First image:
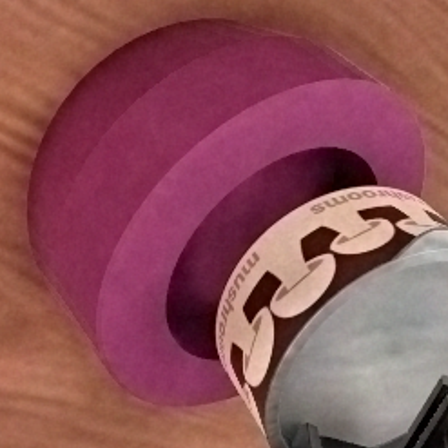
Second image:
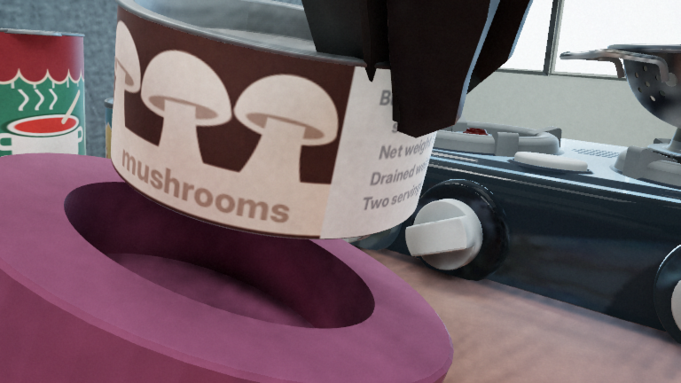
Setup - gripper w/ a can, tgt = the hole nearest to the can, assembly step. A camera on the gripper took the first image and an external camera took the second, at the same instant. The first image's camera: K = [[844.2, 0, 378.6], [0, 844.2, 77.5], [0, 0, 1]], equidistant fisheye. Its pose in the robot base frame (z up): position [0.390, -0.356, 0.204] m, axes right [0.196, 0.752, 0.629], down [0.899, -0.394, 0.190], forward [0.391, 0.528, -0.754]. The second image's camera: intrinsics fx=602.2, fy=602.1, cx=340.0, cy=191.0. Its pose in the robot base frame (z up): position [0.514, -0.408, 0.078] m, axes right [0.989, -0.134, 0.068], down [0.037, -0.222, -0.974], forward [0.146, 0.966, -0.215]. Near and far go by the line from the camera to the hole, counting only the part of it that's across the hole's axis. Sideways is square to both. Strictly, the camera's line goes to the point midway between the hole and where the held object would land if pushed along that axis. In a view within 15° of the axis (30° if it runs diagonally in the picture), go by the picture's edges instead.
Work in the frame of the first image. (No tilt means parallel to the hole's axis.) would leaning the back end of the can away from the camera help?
yes
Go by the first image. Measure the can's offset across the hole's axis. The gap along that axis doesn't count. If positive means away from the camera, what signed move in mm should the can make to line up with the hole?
-4.2 mm
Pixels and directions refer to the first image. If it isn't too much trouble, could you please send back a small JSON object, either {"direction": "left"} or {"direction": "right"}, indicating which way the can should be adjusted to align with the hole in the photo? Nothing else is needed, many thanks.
{"direction": "left"}
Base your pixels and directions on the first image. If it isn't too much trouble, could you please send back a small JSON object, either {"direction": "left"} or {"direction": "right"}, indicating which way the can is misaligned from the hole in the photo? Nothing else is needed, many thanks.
{"direction": "right"}
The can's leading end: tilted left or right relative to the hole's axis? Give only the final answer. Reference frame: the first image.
Right
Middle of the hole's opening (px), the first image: (279, 260)
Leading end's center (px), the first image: (337, 300)
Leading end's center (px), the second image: (270, 168)
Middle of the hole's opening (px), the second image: (229, 245)
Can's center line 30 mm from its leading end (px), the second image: (291, 30)
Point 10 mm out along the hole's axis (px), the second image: (246, 203)
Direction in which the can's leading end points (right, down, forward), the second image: [-0.18, 0.91, 0.37]
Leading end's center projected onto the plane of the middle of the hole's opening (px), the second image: (241, 242)
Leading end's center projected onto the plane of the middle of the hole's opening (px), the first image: (293, 258)
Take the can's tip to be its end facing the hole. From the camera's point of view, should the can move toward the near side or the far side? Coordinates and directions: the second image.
Toward the near side.
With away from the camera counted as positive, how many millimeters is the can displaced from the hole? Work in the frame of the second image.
4.6 mm
